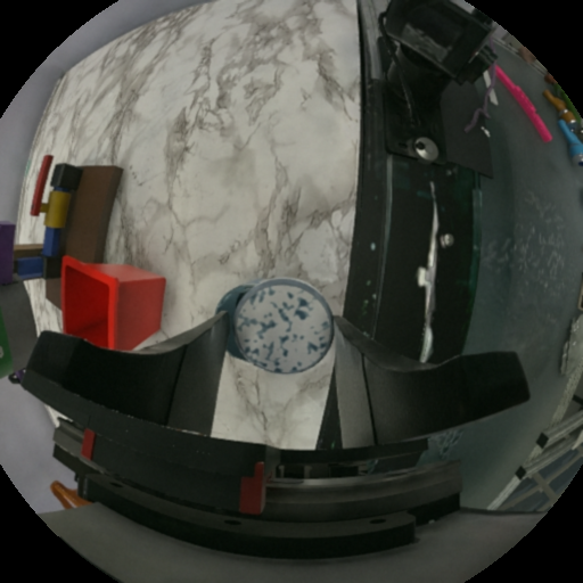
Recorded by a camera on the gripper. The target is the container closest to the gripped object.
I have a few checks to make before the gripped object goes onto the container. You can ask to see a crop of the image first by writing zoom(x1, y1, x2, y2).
zoom(140, 160, 420, 440)
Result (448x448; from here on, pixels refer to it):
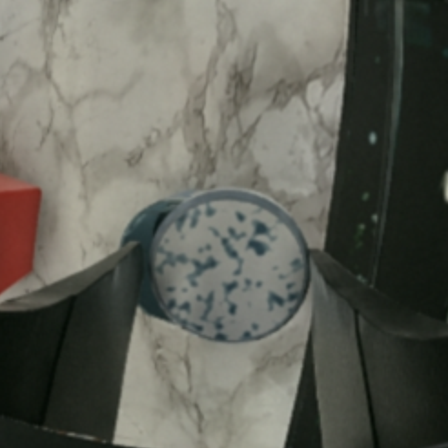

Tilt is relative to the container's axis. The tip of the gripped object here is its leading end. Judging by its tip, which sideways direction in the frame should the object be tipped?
Right

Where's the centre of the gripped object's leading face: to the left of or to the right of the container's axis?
Right

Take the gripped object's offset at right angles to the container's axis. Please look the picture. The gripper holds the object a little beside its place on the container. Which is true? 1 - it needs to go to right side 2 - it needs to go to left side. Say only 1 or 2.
2

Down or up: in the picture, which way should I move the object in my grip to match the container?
down

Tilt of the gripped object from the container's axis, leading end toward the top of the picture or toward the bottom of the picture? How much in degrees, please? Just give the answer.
Up, 2°
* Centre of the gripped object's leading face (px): (230, 265)
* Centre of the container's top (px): (173, 268)
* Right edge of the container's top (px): (235, 271)
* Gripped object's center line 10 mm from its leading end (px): (228, 273)
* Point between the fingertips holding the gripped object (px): (229, 241)
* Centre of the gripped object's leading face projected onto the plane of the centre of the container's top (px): (234, 255)
